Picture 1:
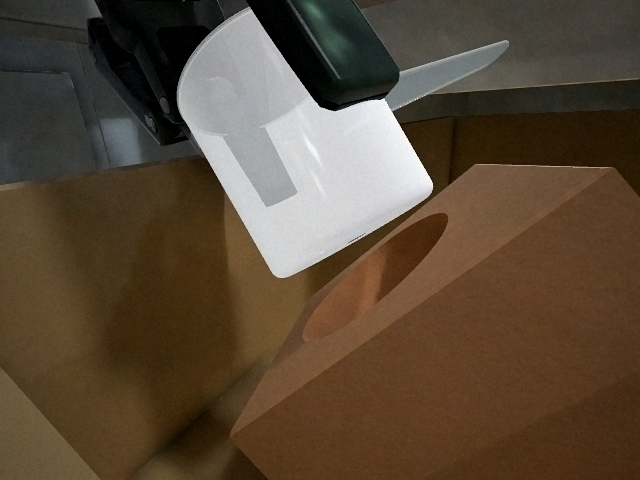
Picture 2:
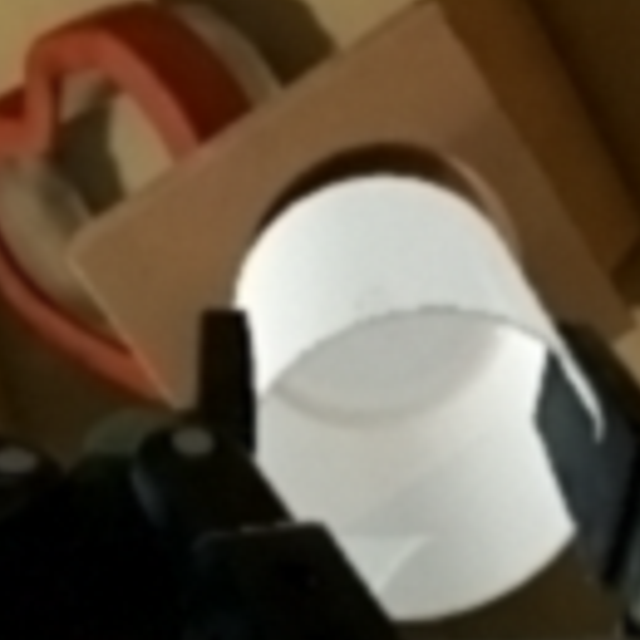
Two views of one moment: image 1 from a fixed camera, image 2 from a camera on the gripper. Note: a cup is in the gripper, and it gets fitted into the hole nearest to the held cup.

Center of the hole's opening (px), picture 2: (386, 284)
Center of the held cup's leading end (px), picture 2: (375, 302)
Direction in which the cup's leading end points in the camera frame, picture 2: [0.02, -0.36, 0.93]
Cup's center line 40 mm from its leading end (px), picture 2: (411, 440)
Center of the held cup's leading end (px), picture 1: (356, 239)
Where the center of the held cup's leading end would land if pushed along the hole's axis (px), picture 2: (365, 290)
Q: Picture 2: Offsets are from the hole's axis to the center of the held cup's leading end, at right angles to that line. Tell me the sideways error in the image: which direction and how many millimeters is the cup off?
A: Left, 3.5 mm
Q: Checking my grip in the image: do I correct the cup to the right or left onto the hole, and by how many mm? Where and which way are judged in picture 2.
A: Right, 3.5 mm
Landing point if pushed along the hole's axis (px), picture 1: (380, 267)
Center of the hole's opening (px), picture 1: (370, 273)
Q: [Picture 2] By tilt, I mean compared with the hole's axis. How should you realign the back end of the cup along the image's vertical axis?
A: Tilt it up
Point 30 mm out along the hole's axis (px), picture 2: (423, 326)
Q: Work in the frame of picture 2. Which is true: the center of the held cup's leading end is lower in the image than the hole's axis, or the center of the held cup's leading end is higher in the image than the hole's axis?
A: Lower
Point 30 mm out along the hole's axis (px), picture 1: (293, 186)
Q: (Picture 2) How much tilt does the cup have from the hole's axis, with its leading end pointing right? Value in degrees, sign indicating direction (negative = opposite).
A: 2.0
